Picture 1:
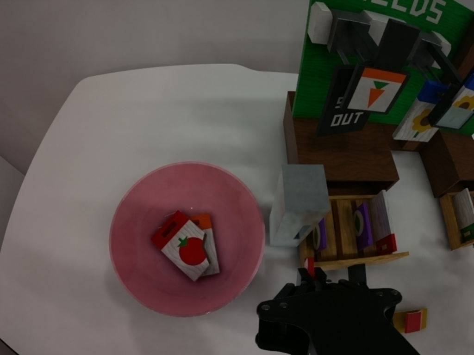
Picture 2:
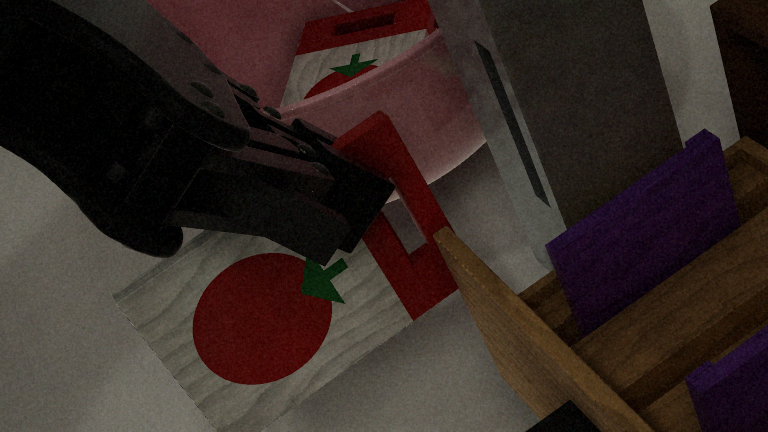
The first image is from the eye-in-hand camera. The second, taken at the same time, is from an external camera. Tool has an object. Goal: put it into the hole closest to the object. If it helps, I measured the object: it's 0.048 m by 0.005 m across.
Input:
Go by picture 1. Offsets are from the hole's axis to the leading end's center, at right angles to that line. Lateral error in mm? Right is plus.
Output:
4.9 mm
